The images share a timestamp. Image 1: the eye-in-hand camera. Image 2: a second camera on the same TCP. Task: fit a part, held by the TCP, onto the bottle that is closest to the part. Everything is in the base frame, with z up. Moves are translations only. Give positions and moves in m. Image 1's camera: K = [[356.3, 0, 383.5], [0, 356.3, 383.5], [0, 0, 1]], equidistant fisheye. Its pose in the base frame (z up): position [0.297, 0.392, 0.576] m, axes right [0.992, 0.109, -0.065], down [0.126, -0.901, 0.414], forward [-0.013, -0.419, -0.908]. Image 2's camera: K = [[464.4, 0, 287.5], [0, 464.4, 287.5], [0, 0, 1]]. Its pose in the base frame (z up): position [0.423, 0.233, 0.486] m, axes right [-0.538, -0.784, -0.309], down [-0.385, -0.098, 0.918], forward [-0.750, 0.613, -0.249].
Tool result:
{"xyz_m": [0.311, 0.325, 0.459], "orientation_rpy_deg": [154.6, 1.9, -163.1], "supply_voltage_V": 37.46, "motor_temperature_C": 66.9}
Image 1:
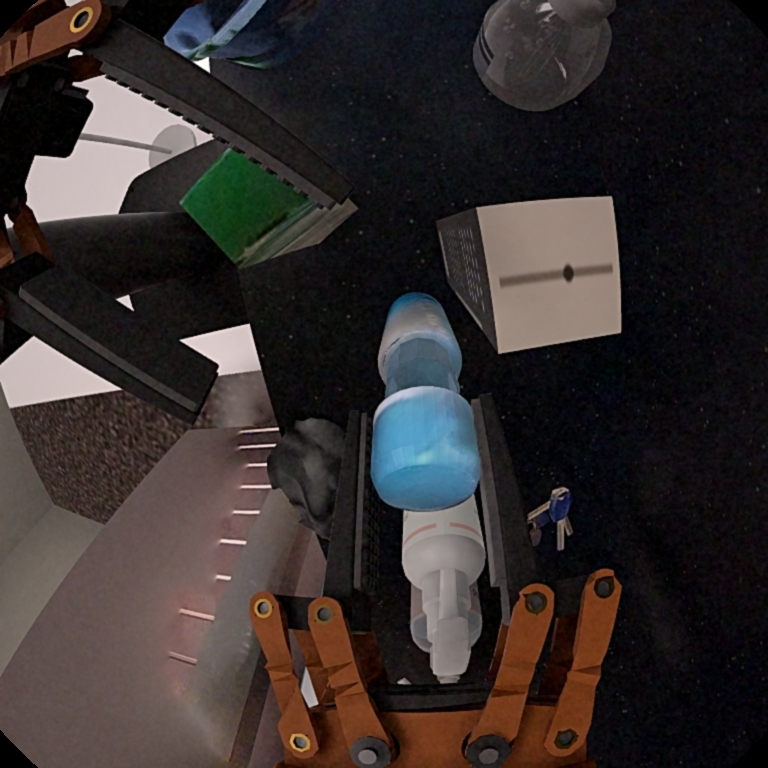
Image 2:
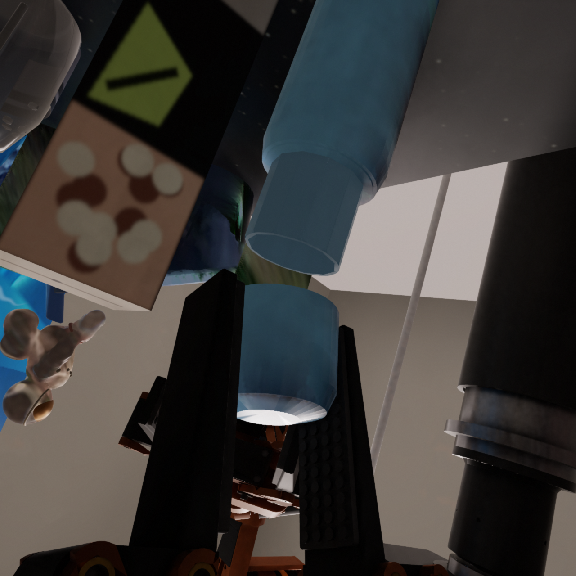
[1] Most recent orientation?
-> [154.6, 1.9, -163.1]
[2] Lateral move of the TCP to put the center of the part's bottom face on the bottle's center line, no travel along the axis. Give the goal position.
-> [0.311, 0.327, 0.459]
